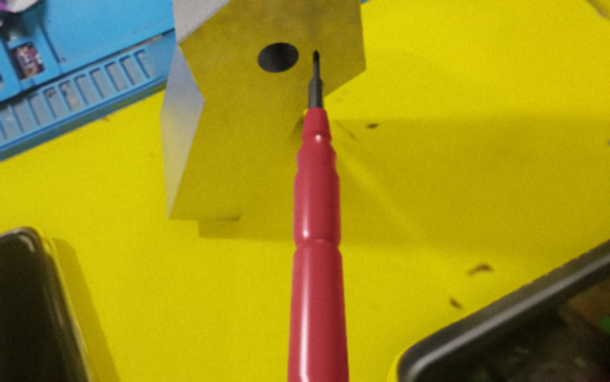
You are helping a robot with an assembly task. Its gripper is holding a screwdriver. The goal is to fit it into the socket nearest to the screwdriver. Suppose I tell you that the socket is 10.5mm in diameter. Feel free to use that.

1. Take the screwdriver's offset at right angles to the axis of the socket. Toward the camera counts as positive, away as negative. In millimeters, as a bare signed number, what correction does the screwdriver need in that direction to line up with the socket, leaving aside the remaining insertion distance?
-2

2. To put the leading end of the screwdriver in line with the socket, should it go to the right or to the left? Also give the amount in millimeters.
10 mm left

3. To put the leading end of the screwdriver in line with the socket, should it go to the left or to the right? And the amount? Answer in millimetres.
10 mm left
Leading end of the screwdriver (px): (316, 49)
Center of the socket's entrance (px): (278, 58)
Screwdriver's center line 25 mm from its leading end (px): (316, 131)
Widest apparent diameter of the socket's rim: 42 px
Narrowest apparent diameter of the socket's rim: 30 px
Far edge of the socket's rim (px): (282, 71)
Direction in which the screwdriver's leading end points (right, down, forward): [0.00, -0.86, 0.51]
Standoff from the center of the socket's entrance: 2 mm
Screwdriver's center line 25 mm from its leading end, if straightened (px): (337, 129)
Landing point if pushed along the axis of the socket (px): (314, 43)
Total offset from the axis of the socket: 10 mm
